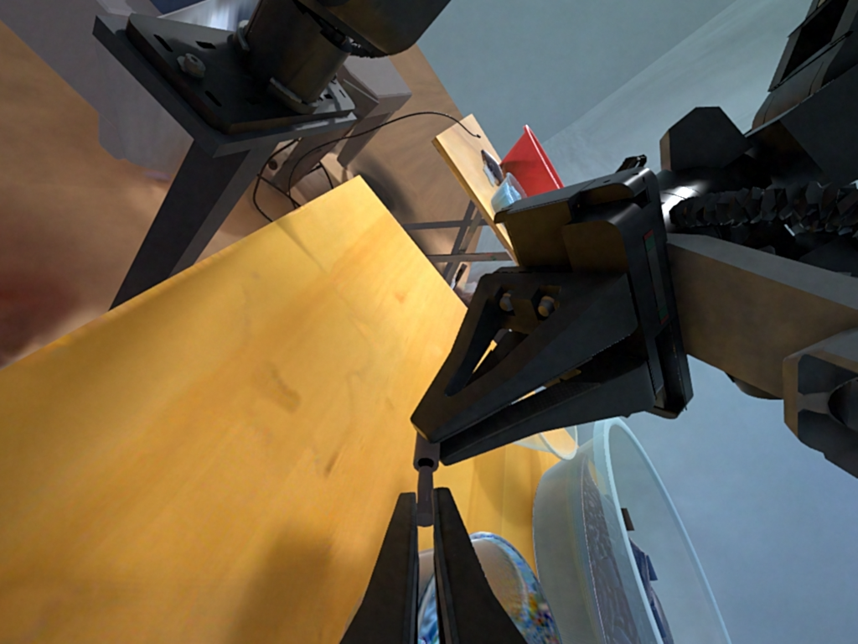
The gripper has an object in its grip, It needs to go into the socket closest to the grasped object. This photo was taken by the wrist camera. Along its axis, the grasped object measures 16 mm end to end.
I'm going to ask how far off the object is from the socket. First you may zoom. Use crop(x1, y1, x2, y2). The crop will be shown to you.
crop(370, 430, 480, 540)
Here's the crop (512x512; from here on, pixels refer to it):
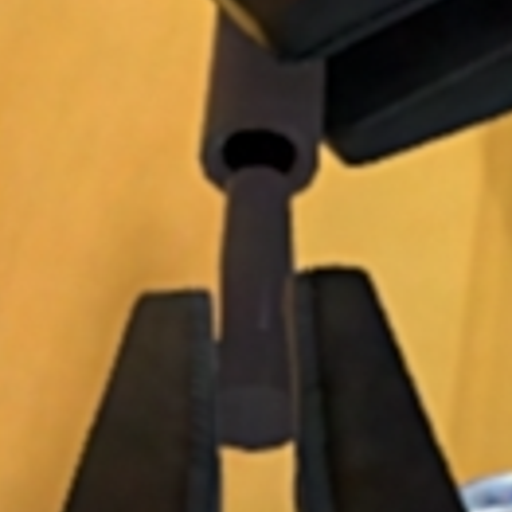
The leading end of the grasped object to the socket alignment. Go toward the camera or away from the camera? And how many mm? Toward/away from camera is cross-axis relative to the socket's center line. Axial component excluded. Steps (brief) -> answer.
Leading end at (258, 189), socket at (259, 161)
Gap along the axis ≈ 1.1 mm
Pushed straight in, it lands at (259, 177)
Its miss has a component of 15.8 px away from the camera
Scale that way ≈ 10.33 px/mm
Offset = 15.8 / 10.33 = 1.5 mm
Answer: toward, 1.5 mm
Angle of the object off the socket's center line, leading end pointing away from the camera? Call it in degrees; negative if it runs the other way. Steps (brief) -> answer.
If it were straight, the object would be seen about 50° from end-on
It's seen about 51° from end-on
Its back end leans 51 - 50 = 1° away from the camera, so its leading end points toward the camera
Answer: -1
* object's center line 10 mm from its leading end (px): (255, 325)
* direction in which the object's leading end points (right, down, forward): [0.01, -0.44, 0.90]
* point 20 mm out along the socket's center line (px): (229, 445)
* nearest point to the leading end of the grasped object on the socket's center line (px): (257, 173)
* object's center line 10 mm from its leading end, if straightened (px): (245, 321)
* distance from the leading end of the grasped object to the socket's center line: 1.5 mm
